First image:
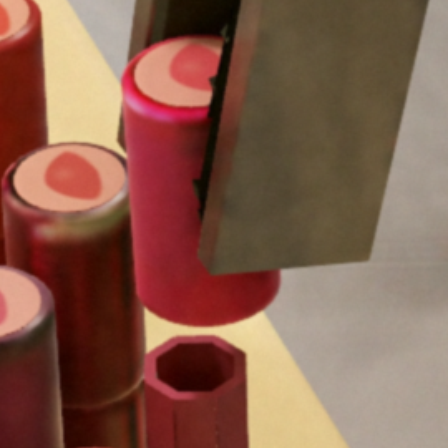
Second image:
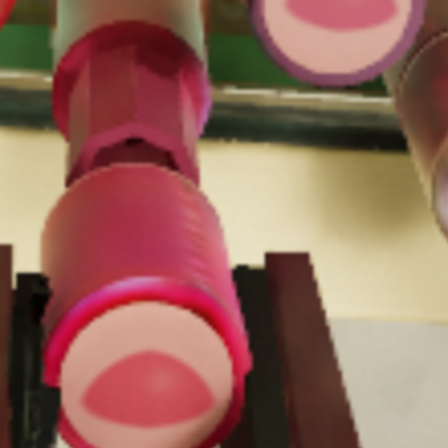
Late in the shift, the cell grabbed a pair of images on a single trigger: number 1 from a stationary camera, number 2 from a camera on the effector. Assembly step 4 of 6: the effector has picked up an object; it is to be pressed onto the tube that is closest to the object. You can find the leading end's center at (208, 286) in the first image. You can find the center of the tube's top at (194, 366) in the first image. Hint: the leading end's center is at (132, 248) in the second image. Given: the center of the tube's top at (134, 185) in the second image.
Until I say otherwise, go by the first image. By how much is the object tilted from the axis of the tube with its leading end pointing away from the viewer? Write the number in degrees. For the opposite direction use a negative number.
-1
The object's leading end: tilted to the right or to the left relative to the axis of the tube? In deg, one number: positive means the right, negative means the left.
1
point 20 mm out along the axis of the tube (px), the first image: (189, 231)
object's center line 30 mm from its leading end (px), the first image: (195, 73)
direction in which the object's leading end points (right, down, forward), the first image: [0.08, 0.80, 0.60]
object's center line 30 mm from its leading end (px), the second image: (146, 382)
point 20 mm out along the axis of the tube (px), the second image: (136, 261)
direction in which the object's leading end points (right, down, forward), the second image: [-0.15, -0.32, 0.94]
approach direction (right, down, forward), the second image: [-0.12, -0.33, 0.94]
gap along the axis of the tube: 11.5 mm
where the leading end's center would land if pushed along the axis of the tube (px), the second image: (131, 205)
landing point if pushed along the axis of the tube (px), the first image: (211, 362)
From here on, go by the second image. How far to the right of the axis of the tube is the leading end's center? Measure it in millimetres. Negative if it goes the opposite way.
-0.3
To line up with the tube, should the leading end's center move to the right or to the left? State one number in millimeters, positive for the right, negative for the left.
0.3
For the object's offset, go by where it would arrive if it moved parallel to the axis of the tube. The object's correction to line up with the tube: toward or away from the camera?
Toward
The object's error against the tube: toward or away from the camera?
Away
